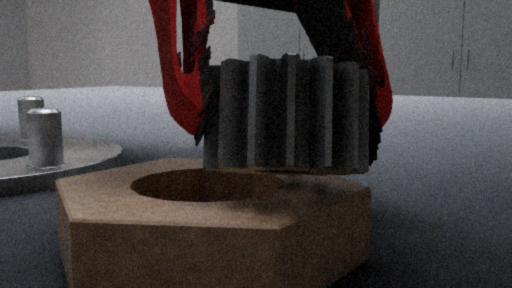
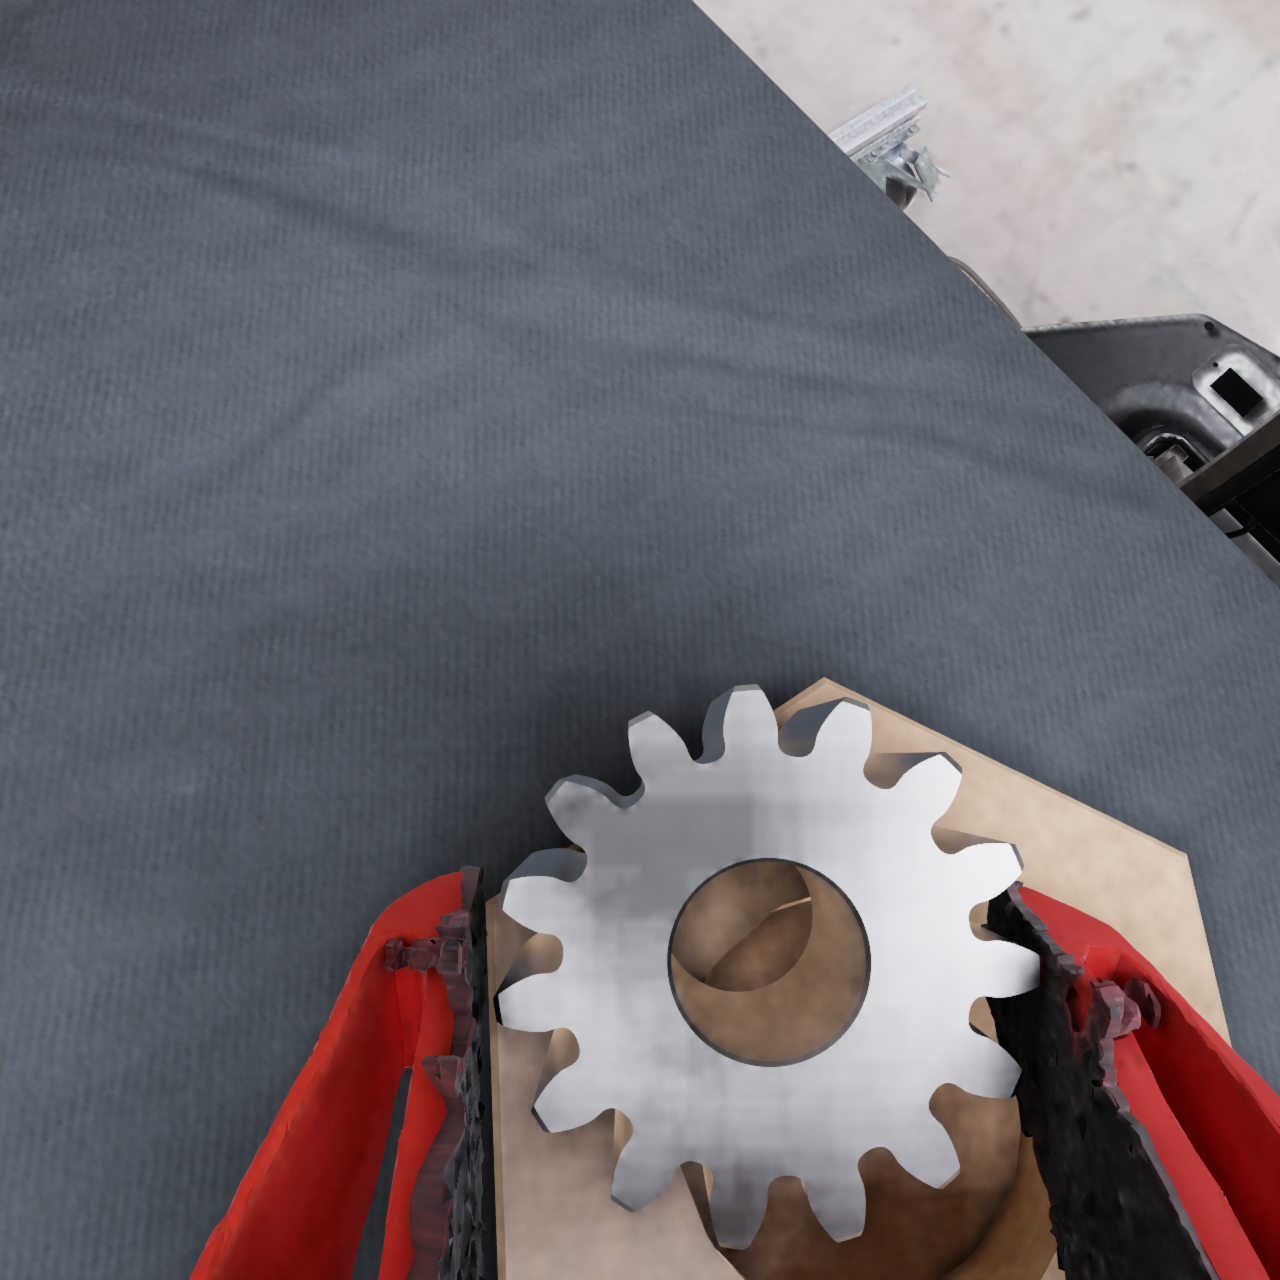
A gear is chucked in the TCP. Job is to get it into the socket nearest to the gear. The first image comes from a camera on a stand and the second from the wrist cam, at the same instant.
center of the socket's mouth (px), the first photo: x=208, y=182
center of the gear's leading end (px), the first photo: x=284, y=171
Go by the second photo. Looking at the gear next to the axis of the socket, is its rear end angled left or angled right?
left
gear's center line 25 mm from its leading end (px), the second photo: x=767, y=959
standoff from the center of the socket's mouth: 6 mm
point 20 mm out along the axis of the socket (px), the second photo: x=961, y=1120
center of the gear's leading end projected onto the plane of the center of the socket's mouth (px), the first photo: x=284, y=192
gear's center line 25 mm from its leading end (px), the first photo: x=286, y=76
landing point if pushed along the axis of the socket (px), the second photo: x=726, y=918
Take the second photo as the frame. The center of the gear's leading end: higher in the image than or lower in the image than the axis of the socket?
higher
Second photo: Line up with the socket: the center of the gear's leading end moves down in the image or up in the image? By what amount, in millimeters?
down, 18 mm
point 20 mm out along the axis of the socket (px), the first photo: x=207, y=111
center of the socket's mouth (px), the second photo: x=884, y=1103
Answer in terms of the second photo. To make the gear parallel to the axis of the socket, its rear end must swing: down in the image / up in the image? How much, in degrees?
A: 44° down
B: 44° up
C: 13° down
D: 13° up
D
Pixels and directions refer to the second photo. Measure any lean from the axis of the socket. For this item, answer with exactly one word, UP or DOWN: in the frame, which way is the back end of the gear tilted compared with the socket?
DOWN
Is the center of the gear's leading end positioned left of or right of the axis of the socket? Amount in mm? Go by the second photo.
left, 16 mm
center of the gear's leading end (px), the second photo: x=736, y=913
